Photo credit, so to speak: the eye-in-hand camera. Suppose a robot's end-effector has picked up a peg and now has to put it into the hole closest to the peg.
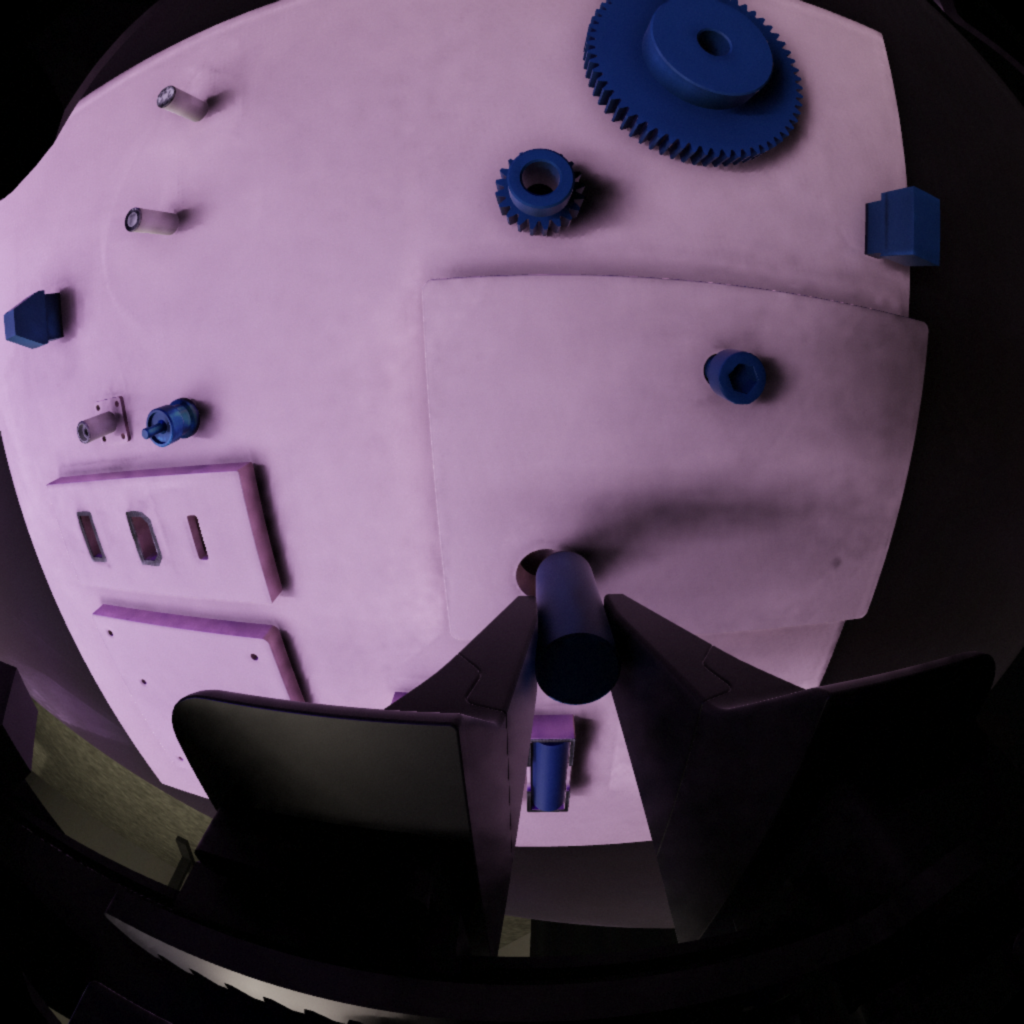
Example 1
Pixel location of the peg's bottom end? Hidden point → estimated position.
(564, 577)

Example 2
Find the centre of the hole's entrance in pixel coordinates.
(546, 575)

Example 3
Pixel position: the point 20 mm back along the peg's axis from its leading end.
(568, 606)

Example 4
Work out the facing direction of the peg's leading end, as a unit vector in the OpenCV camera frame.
[0.05, -0.22, 0.97]

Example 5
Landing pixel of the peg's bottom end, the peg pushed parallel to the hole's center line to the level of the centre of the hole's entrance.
(563, 569)

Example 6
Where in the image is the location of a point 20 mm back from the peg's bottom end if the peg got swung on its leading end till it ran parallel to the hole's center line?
(568, 619)

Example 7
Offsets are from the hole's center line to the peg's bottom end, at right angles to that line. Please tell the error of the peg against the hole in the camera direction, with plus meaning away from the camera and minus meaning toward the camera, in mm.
-1.7 mm

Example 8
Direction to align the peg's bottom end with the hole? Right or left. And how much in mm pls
5.0 mm left

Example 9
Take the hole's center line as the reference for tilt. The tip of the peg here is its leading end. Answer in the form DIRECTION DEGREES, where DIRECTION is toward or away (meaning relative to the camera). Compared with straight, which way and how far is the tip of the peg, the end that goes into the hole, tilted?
away 10

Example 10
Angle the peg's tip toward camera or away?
toward

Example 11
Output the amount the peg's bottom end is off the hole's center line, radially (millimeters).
5.3
